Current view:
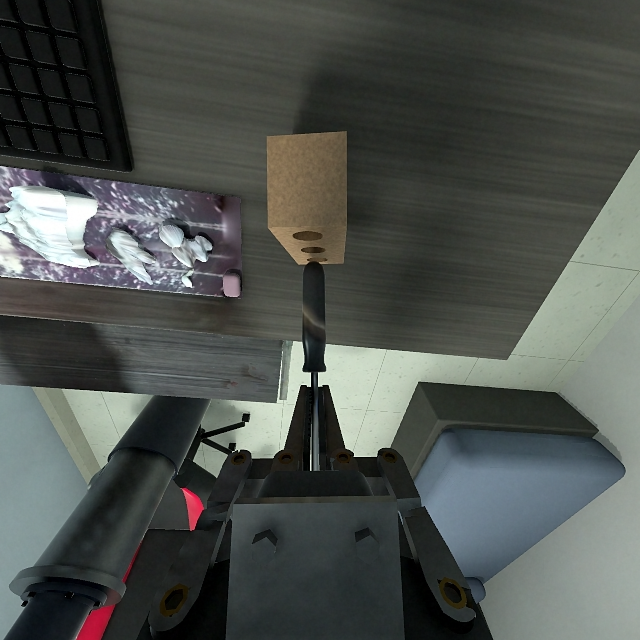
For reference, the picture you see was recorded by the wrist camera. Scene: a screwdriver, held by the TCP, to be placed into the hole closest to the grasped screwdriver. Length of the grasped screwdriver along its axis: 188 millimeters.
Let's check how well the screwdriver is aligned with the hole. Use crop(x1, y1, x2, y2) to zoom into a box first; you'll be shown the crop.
crop(240, 210, 370, 340)
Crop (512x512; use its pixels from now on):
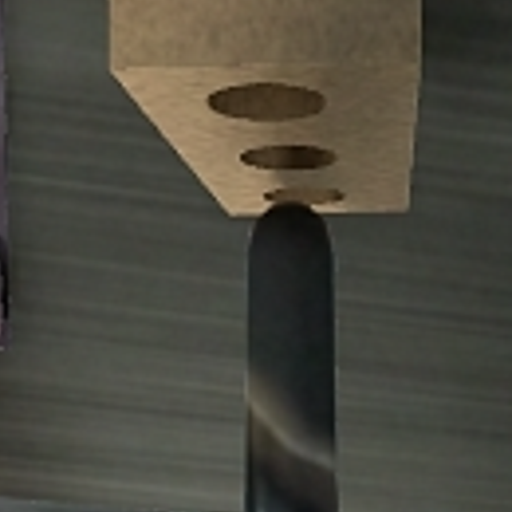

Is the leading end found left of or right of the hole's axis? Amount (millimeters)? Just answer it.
right, 0.1 mm

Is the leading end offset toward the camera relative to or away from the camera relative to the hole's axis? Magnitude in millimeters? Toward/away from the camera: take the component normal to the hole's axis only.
Hard to tell from this view: probably between 4.0 mm toward and 10.0 mm away. A closer look or another angle would help.

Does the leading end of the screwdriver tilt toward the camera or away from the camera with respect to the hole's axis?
away

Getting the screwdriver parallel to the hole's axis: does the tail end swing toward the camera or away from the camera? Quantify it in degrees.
away, 15.4 deg

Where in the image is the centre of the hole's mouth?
[289, 158]

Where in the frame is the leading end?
[290, 207]

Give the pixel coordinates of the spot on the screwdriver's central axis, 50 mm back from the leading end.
[291, 440]

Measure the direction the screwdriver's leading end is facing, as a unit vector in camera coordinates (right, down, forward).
[-0.01, -0.97, 0.24]

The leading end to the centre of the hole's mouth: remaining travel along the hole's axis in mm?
8.5 mm

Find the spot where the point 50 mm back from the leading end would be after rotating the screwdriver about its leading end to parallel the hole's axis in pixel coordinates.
[292, 447]

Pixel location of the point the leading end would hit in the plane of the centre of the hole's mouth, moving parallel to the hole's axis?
[289, 166]

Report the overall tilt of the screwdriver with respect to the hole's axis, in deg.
15.4 deg
